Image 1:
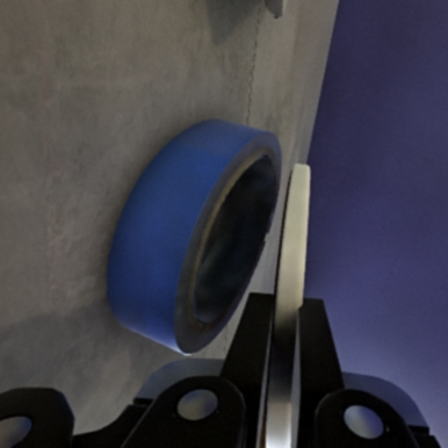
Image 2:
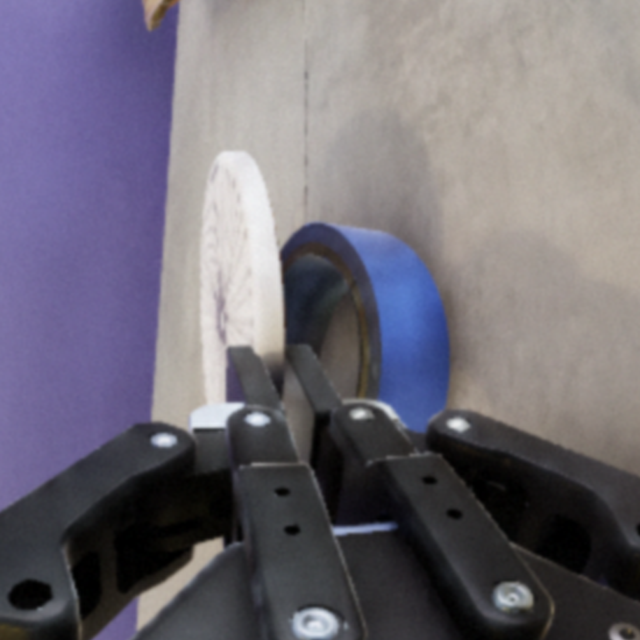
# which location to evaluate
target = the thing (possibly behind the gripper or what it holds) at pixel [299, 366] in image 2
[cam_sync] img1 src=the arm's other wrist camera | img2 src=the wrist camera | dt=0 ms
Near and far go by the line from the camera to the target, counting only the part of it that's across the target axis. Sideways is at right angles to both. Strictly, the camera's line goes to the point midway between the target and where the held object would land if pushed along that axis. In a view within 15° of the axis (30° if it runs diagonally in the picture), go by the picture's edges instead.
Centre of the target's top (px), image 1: x=244, y=236
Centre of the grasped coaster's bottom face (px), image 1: x=282, y=282
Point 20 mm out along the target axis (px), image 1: x=286, y=250
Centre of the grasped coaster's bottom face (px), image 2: x=246, y=319
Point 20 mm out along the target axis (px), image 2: x=243, y=362
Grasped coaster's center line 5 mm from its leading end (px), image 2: x=230, y=320
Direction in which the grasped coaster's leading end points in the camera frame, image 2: [1.00, -0.03, 0.06]
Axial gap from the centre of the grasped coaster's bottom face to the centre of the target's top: 22.1 mm
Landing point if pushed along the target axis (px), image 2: x=308, y=326
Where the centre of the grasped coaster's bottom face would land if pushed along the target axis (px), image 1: x=236, y=266
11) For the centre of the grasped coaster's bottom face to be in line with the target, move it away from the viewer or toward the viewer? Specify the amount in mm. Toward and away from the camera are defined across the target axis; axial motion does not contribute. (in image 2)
4.1 mm away
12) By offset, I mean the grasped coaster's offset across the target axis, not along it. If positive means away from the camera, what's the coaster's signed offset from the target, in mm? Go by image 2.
-4.1 mm
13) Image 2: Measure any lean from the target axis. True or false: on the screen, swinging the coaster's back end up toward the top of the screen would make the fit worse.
False
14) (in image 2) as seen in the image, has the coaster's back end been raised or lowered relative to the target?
it's been lowered.
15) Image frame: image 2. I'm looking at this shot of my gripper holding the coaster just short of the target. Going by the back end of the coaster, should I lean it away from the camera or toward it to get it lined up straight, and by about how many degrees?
Toward the camera, 12°
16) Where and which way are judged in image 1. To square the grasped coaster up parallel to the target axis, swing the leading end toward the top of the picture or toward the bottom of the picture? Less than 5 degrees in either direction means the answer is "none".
Up
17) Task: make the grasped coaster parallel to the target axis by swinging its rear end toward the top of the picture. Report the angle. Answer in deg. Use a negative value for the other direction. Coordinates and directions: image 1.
-13
